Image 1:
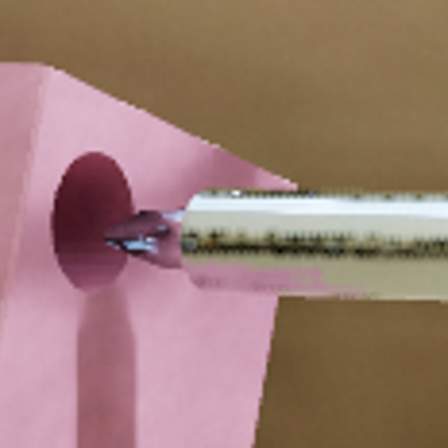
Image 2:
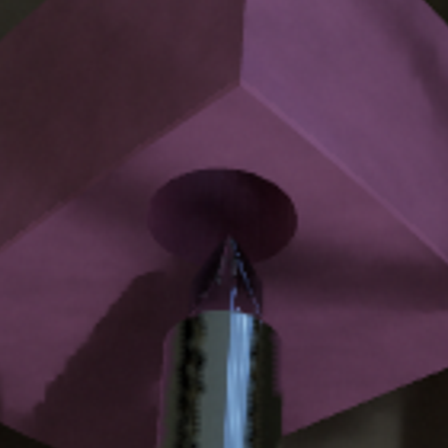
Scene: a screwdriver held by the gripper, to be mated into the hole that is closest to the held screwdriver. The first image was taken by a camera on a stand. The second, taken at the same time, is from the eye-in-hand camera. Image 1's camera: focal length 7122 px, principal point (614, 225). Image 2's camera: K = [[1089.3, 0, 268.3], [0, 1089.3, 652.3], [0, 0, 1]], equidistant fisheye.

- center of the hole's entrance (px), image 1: (93, 222)
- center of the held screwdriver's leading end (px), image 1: (106, 238)
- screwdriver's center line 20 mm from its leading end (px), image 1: (289, 242)
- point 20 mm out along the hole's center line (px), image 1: (276, 228)
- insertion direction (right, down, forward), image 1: [-0.85, -0.03, 0.53]
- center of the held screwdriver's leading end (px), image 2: (229, 239)
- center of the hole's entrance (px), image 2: (221, 220)
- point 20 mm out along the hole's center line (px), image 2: (210, 421)
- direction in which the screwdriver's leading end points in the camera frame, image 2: [0.02, -0.94, 0.34]
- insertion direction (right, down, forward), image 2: [0.02, -0.94, 0.33]
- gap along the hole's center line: 0.3 mm
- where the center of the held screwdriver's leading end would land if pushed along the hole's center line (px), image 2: (229, 236)
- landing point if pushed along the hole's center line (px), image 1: (103, 238)
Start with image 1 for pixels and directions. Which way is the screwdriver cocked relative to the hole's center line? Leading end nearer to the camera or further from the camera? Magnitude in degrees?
0°
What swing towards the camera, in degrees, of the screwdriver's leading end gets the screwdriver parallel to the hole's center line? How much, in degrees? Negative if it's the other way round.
0
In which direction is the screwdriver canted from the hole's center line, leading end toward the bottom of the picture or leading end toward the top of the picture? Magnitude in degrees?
down, 1°
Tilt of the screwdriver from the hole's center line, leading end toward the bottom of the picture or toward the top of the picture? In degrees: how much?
down, 1°
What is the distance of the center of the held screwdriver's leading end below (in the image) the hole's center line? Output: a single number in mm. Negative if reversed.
1.4
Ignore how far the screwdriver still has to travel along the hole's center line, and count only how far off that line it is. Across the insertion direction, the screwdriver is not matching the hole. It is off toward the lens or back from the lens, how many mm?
Back from the lens, 1.7 mm.
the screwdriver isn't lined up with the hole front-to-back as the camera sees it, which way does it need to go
forward, toward the camera
